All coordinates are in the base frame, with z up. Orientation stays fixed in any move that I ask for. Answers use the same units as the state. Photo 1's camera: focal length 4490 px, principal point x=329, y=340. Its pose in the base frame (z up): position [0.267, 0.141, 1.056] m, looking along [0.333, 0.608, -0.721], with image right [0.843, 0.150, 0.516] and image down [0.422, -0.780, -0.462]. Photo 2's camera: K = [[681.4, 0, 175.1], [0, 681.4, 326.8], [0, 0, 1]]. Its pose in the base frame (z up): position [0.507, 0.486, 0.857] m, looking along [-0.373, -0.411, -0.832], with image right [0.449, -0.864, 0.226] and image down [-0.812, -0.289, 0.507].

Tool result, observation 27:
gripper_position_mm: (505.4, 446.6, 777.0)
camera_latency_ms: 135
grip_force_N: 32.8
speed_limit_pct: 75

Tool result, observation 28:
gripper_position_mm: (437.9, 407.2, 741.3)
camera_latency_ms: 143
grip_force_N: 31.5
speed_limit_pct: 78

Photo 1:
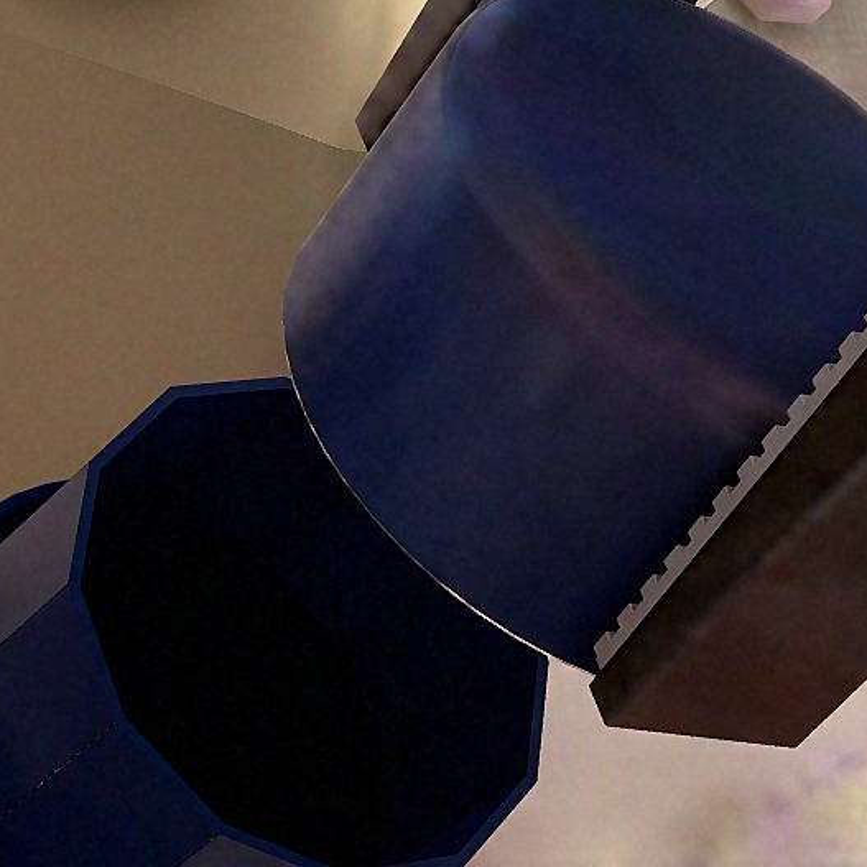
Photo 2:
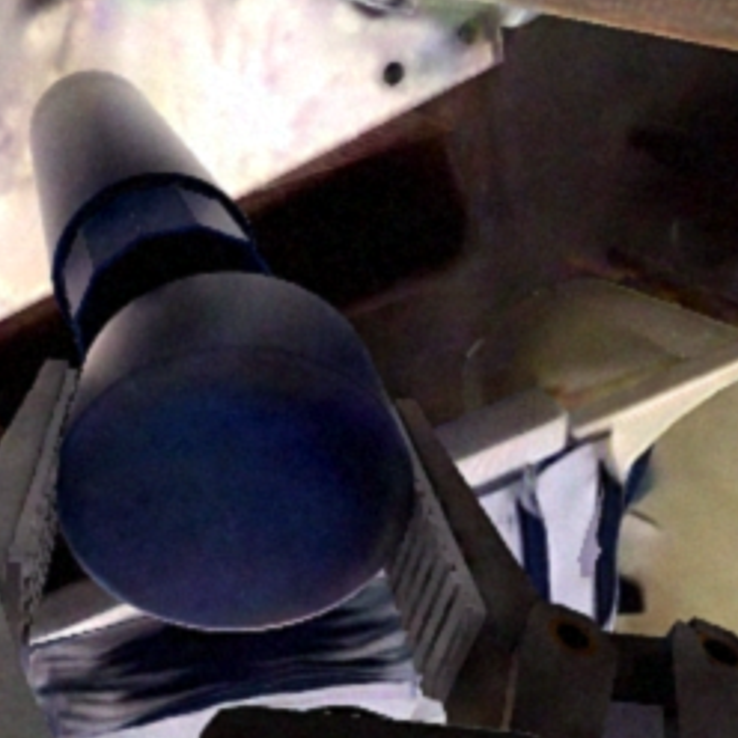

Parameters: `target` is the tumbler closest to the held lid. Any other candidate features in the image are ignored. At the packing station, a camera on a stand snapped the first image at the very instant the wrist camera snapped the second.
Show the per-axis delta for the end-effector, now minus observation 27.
(-67.5, -39.4, -35.7)
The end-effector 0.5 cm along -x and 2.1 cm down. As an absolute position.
(432.9, 407.2, 720.3)
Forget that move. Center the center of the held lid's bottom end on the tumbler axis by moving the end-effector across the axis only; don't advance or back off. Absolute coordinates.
(434.6, 405.9, 741.3)
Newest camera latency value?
143 ms
